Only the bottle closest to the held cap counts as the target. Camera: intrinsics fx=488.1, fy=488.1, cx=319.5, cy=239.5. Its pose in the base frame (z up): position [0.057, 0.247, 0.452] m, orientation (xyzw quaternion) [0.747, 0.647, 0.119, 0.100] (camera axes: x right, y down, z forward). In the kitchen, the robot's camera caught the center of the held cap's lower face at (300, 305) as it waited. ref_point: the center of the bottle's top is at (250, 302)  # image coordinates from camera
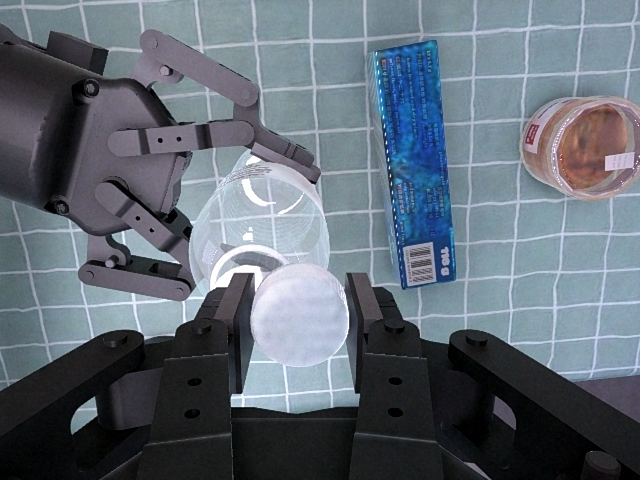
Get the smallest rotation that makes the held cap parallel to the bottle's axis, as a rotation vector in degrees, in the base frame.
[-1, 1, 0]

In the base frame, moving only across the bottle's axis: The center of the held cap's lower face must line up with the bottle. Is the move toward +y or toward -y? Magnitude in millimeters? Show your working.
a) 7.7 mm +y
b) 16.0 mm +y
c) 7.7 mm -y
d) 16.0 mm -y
Move to the right ≈ -16.2 mm, along [0.25, 0.97, 0.00]
Move further from the camera ≈ 1.1 mm, along [0.97, -0.25, 0.00]
y: -16.2 × 0.97 + 1.1 × -0.25 = -16.0 mm
Final answer: d

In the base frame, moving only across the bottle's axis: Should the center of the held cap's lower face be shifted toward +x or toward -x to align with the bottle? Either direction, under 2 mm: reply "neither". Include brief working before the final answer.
Move to the right ≈ -16.2 mm, along [0.25, 0.97, 0.00]
Move further from the camera ≈ 1.1 mm, along [0.97, -0.25, 0.00]
x: -16.2 × 0.25 + 1.1 × 0.97 = -3.0 mm
Final answer: -x

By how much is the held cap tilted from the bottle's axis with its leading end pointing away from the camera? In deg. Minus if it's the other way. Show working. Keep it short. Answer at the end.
If it were straight, the held cap would be seen about 25° from end-on
It's seen about 25° from end-on
Its rear end leans 25 - 25 = 0°
Final answer: 0

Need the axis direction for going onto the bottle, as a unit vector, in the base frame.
[0.00, 0.00, -1.00]

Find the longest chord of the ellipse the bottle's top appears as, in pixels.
80 px

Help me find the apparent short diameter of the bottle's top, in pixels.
72 px

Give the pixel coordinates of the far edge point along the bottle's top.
(247, 337)

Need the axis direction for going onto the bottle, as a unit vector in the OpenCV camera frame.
[-0.05, -0.30, 0.95]

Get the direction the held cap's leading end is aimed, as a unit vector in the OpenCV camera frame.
[-0.04, -0.29, 0.96]

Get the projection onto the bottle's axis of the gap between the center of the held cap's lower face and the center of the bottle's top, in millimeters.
1.9 mm

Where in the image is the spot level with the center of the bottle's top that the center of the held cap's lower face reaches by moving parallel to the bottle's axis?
(300, 303)
